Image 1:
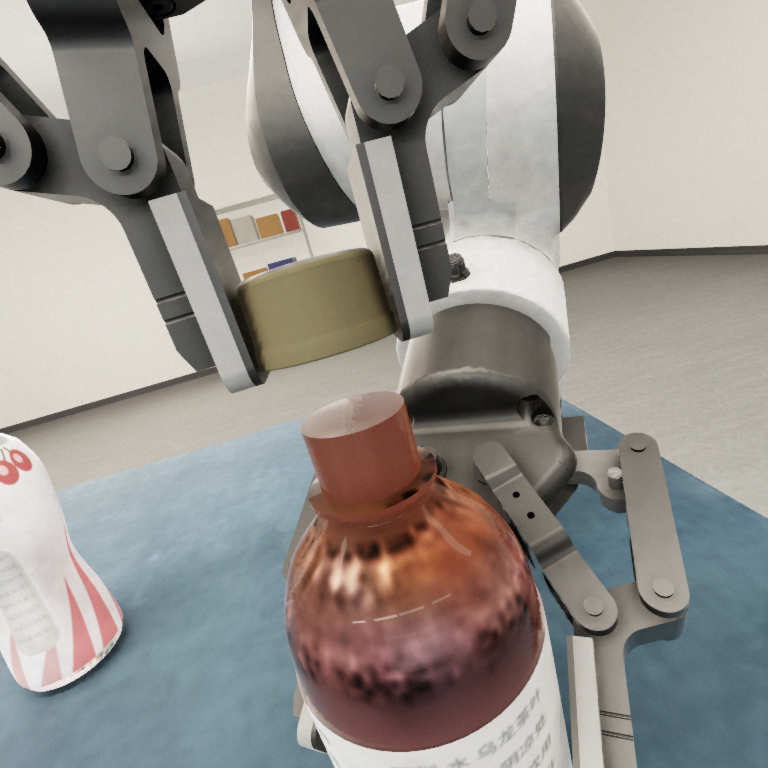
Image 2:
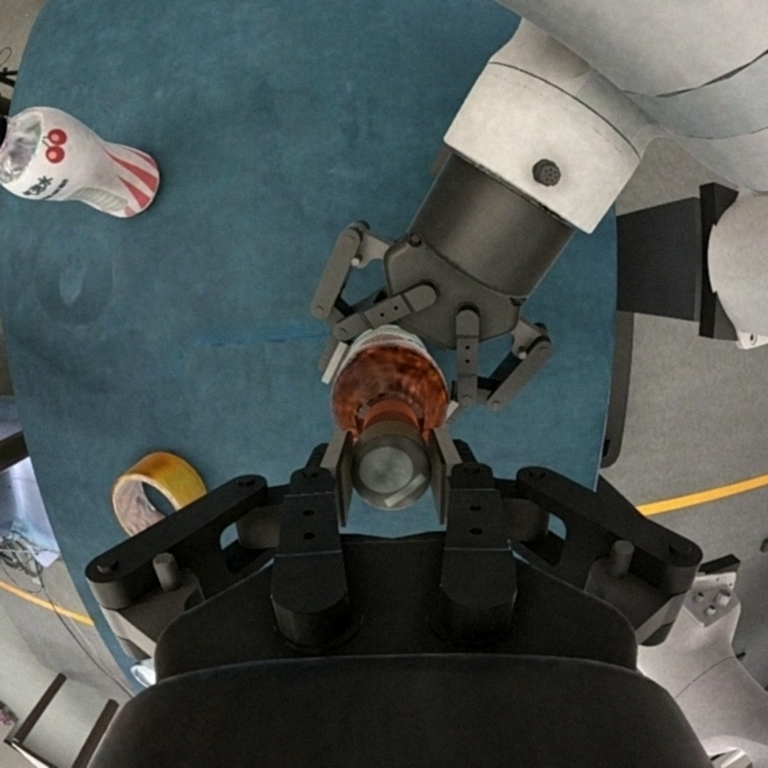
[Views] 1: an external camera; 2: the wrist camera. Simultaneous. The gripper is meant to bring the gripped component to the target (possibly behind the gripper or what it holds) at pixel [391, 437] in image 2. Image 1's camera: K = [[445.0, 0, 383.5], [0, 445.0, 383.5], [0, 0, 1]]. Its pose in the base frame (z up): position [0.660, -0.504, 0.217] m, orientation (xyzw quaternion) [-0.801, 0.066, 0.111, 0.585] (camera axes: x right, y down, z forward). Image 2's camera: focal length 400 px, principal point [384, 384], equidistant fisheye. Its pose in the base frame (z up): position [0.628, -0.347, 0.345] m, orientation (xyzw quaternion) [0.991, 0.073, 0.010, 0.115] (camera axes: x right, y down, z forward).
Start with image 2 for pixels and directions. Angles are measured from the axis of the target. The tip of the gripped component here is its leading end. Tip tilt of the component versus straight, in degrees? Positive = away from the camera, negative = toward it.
+5°
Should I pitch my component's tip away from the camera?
No.
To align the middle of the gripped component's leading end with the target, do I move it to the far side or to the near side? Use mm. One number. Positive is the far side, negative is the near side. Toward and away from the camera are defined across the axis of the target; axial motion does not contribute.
-2.5
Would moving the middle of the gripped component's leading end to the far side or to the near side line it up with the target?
Near side
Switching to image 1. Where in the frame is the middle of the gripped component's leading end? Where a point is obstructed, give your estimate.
[330, 348]
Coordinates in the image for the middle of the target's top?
[351, 412]
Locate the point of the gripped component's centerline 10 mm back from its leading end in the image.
[316, 303]
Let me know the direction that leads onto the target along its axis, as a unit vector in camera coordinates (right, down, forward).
[0.26, 0.92, 0.29]
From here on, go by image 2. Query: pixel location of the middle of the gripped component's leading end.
[390, 458]
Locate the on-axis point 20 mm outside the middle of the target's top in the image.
[392, 456]
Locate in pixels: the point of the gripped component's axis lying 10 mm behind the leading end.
[391, 466]
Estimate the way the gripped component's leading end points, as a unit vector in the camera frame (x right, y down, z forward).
[0.00, -0.14, 0.99]
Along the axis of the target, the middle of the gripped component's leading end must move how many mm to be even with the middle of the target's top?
16.4 mm
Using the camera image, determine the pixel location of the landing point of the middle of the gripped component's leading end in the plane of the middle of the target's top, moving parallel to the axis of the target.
[390, 443]
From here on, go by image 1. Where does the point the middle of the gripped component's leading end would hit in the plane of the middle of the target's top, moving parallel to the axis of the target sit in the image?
[350, 416]
